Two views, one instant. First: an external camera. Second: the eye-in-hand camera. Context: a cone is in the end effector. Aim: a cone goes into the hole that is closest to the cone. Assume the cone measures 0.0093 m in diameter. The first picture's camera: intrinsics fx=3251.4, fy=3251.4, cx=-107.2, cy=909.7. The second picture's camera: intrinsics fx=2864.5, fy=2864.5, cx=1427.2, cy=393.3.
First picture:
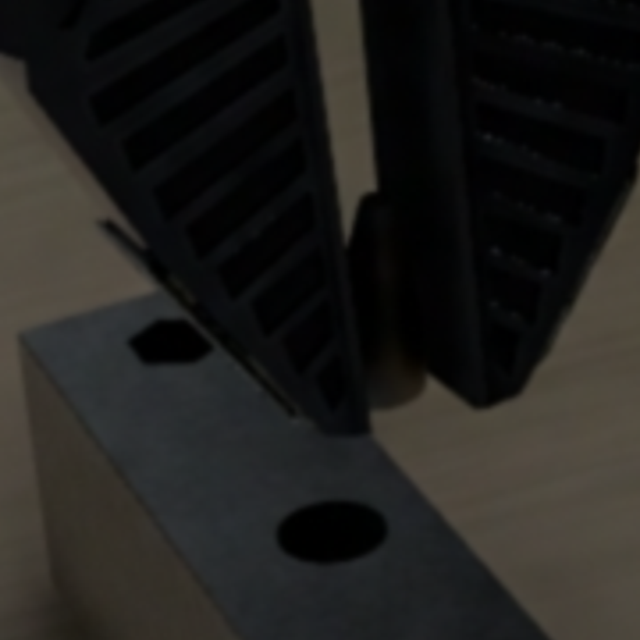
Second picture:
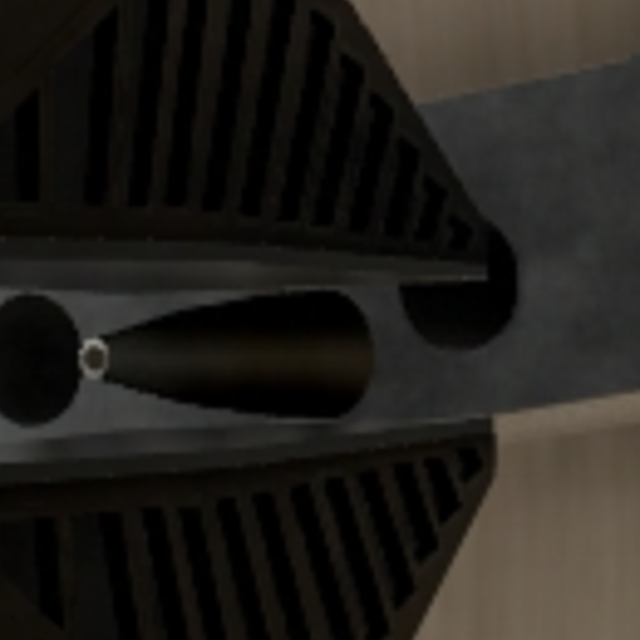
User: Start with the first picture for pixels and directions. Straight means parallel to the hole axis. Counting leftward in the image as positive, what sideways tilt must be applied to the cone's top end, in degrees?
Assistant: 2°
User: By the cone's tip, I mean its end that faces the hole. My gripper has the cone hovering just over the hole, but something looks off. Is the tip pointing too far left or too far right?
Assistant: Too far left.
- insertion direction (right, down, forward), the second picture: [0.32, -0.01, 0.95]
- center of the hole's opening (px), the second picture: (458, 281)
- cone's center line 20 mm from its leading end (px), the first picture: (373, 199)
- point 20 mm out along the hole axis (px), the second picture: (275, 274)
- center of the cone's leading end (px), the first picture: (377, 381)
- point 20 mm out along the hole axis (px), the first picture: (318, 353)
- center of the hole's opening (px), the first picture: (331, 531)
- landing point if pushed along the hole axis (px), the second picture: (462, 354)
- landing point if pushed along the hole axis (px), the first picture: (386, 517)
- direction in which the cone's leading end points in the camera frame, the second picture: [0.40, -0.03, 0.92]
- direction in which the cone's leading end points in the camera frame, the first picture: [0.12, 0.71, 0.69]
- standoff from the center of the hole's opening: 15.4 mm
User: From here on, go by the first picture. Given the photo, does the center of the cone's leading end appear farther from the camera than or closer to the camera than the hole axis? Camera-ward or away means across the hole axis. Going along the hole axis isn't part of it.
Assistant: farther
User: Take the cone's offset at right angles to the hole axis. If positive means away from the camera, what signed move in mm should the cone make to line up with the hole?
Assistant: -1.6 mm
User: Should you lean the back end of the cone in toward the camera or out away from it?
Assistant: away
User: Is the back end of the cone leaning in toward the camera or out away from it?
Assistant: toward
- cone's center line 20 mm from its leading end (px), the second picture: (95, 358)
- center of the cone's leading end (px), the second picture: (325, 354)
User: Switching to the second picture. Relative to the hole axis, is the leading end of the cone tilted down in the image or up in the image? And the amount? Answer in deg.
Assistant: up, 1°
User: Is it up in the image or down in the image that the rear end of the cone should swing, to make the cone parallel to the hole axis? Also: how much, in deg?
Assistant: up, 1°
